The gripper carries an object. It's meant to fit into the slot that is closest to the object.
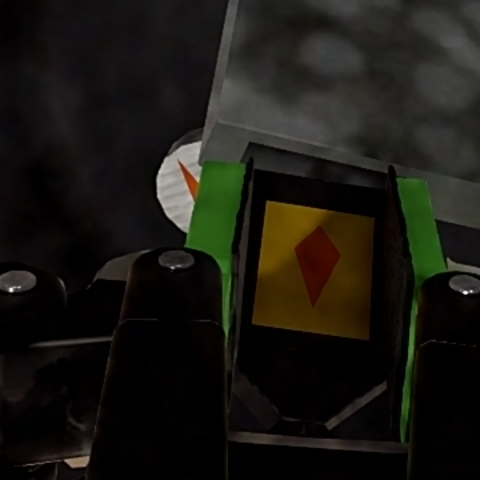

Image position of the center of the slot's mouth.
(324, 172)
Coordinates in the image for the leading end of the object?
(319, 189)
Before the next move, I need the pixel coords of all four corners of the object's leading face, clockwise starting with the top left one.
(250, 166), (395, 190), (384, 211), (243, 189)
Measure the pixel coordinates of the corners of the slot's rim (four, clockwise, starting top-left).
(249, 141), (412, 179), (394, 201), (237, 165)
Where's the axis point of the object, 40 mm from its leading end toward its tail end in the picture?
(299, 418)
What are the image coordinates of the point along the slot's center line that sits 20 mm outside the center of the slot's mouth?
(314, 269)
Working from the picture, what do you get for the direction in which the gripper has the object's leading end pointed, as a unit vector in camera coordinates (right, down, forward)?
[0.04, -0.76, 0.65]
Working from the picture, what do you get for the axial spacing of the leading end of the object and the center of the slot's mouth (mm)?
10 mm
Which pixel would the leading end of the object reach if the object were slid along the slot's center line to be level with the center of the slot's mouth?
(323, 143)
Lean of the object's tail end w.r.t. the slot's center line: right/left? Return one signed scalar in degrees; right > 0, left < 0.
1.0
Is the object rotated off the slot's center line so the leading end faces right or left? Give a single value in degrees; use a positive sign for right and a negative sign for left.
-1.0
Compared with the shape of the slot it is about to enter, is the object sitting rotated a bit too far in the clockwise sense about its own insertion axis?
No
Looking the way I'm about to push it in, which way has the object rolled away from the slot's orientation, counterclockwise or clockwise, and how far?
Counterclockwise, 5.5°.
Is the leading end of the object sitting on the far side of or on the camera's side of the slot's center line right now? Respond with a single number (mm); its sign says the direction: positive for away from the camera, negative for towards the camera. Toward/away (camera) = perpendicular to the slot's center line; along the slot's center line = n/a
-10
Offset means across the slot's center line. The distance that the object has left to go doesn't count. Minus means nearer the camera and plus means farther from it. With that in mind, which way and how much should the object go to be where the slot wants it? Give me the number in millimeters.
+10 mm
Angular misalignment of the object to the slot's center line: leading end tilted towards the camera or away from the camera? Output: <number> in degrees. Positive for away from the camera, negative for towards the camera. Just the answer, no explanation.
1.0
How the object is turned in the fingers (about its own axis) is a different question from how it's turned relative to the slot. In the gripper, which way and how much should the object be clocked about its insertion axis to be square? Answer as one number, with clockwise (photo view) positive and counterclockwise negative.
-8.0°
